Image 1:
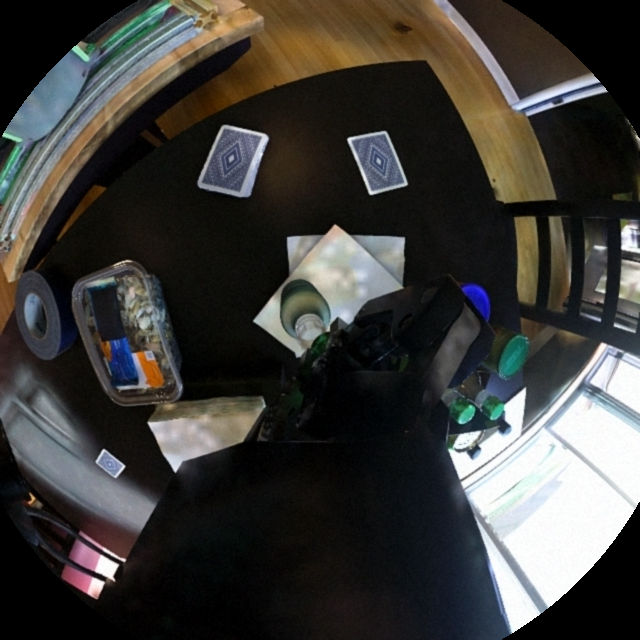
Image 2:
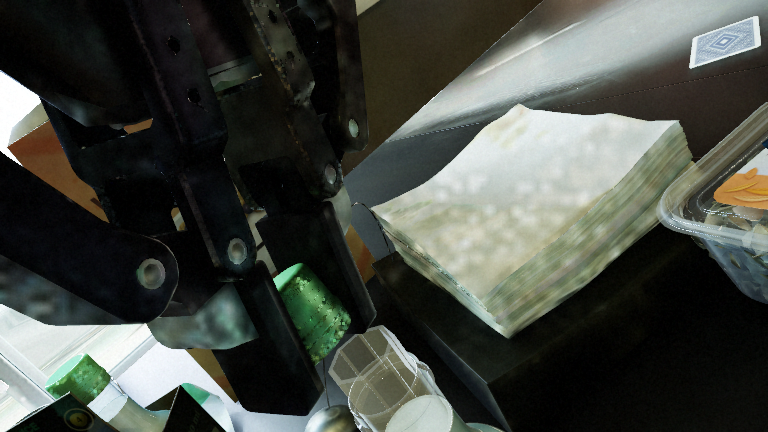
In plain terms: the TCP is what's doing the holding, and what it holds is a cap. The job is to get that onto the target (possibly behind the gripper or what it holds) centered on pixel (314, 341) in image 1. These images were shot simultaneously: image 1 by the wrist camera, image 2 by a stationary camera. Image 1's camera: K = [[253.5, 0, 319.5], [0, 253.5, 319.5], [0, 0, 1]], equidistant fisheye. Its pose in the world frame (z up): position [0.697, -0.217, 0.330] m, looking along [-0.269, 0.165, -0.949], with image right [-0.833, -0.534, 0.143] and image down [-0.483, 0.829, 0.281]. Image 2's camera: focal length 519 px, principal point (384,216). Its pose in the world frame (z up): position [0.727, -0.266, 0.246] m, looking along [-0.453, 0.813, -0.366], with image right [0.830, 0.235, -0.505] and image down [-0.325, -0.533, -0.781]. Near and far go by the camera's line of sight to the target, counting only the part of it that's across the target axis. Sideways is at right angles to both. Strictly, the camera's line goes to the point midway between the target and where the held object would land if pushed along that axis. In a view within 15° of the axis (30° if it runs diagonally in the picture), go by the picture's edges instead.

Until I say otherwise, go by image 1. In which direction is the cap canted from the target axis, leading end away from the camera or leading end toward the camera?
Toward

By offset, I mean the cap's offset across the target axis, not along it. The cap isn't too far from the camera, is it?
Yes, it is.

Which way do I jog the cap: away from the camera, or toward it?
toward

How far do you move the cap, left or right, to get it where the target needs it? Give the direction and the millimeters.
7.9 mm left

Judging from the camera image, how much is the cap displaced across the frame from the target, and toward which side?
7.9 mm toward the right
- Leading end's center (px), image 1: (329,347)
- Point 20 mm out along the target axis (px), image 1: (318,353)
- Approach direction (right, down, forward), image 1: [-0.14, -0.28, 0.95]
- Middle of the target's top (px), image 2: (360,354)
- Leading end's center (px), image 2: (314,348)
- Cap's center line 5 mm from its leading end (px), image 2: (302,334)
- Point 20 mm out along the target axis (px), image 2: (319,300)
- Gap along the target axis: 8.9 mm
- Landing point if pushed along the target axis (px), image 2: (333,370)
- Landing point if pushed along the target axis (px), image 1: (326,342)

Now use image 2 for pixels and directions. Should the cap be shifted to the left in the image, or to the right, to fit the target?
It should be shifted to the right.

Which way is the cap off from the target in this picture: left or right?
left
